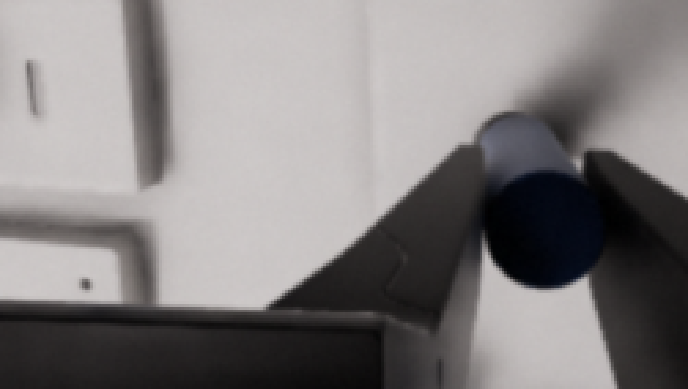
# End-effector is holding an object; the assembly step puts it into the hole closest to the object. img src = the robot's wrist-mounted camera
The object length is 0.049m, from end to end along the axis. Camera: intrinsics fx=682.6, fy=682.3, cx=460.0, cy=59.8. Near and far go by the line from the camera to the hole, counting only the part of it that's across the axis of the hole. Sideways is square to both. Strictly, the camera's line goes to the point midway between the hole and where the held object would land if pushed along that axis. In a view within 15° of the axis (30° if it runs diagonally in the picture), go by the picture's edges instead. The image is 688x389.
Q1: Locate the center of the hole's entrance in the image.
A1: (513, 152)
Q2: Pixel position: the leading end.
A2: (518, 153)
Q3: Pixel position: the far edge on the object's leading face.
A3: (500, 188)
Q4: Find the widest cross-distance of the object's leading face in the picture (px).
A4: 79 px
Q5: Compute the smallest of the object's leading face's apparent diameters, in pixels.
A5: 77 px
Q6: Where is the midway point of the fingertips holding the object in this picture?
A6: (524, 178)
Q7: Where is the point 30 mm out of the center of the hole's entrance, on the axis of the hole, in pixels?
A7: (484, 202)
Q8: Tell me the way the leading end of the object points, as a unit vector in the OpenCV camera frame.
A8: [0.01, -0.07, 1.00]
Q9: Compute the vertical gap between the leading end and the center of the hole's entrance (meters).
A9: 0.0026 m
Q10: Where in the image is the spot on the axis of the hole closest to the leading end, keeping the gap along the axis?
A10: (511, 155)
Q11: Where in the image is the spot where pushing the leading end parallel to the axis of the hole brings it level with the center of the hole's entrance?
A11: (520, 149)
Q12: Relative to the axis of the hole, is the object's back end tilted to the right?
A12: Yes
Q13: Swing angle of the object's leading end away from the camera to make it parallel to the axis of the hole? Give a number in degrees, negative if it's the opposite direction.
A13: -10
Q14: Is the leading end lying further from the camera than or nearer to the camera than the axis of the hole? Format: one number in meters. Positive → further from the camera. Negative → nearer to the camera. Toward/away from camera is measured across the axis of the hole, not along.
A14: -0.0013
